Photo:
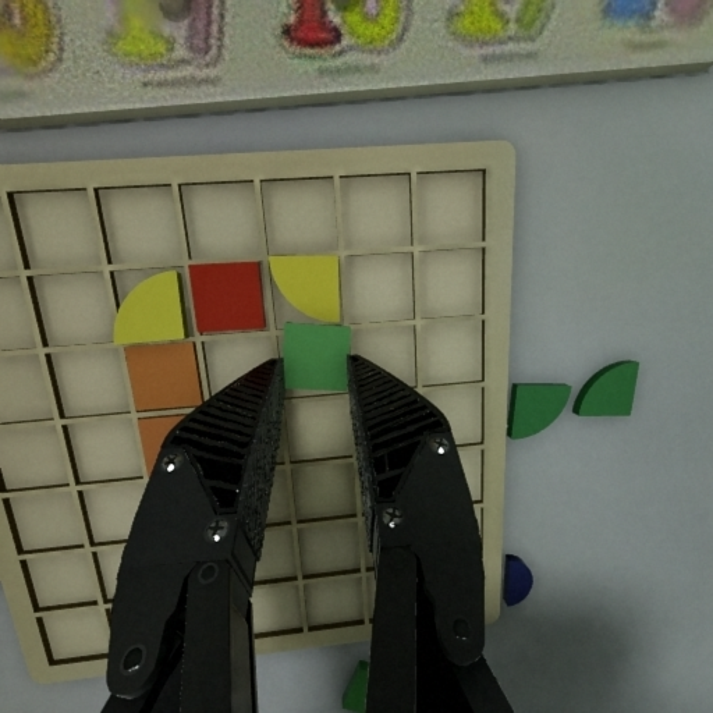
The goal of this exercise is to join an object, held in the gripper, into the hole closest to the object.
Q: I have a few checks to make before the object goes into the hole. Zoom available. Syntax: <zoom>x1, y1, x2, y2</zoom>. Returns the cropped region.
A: <zoom>210, 310, 370, 470</zoom>
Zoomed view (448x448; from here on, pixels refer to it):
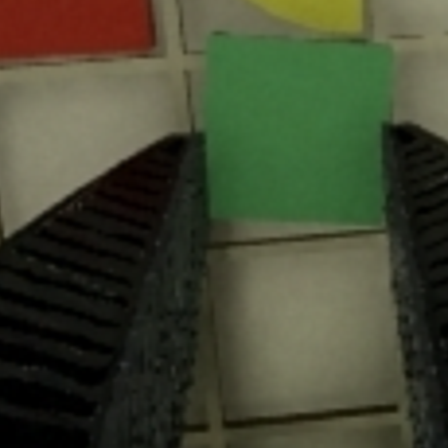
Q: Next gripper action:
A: Roll the object 8° counterclockwise, as seen from its rear end. Shift the object 1.6 mm left and 4.3 mm down in the image. Then push it straight in.
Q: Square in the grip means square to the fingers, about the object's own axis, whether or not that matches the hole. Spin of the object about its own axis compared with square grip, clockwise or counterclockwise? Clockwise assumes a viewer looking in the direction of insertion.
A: Clockwise
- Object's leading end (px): [298, 127]
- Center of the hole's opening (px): [288, 153]
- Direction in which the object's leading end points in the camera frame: [-0.06, -0.16, 0.99]
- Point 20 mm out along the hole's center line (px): [281, 185]
